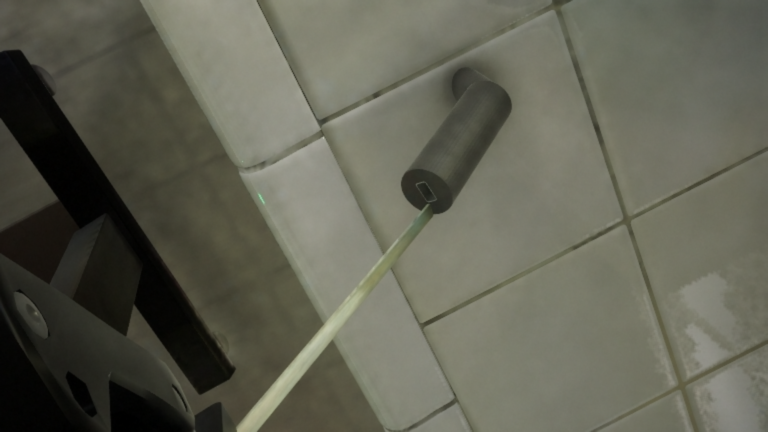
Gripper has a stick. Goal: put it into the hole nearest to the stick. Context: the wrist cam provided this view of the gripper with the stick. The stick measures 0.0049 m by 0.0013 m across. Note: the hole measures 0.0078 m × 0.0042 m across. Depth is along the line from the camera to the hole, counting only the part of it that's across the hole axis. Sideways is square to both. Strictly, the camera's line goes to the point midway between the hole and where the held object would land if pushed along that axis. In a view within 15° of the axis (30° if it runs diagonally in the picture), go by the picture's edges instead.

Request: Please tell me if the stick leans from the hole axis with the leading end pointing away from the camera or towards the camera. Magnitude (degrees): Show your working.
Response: Leading end at [430, 209]
50 mm back along its center line: [369, 282]
If it were straight, that would be at [365, 307]
The difference has a component of 20.5 px towards the camera
At about 1.89 px/mm, that's 20.5 / 1.89 = 10.8 mm
Its tail end leans asin(10.8 / 50) = 12° that way, so its leading end points away from the camera
=> 12 deg away

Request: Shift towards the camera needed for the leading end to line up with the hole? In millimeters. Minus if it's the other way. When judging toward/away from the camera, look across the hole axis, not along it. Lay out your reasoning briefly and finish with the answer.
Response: Leading end at [430, 209], hole at [426, 192]
Gap along the axis ≈ 1.4 mm
Pushed straight in, it lands at [431, 207]
Its miss has a component of 9.8 px away from the camera
Scale that way ≈ 1.96 px/mm
Offset = 9.8 / 1.96 = 5.0 mm
=> 5.0

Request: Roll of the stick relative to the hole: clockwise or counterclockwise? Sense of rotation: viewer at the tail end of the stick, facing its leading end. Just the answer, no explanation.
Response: clockwise
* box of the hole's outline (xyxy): [415, 181, 436, 201]
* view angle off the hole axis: 46 deg
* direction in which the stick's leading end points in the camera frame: [0.41, -0.44, 0.80]
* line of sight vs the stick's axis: 34 deg
